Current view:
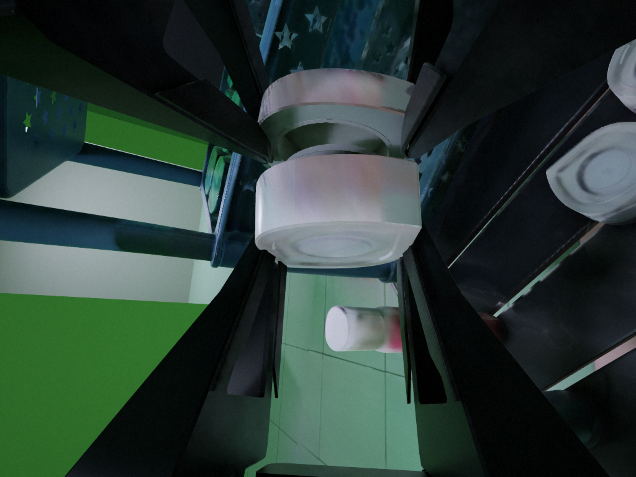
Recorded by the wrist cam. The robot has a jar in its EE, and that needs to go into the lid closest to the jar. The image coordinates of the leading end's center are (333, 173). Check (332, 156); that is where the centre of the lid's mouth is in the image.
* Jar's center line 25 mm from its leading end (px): (334, 242)
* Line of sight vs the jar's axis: 61 degrees
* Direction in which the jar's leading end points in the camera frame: [0.00, -0.96, 0.30]
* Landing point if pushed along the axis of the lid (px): (334, 159)

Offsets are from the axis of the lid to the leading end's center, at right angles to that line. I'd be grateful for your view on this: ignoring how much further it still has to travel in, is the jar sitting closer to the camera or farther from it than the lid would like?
farther

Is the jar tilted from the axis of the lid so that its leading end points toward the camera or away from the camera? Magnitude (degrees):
Away, 4 degrees

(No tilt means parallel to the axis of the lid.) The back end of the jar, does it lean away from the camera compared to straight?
No

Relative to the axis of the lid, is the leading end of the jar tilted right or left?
Left
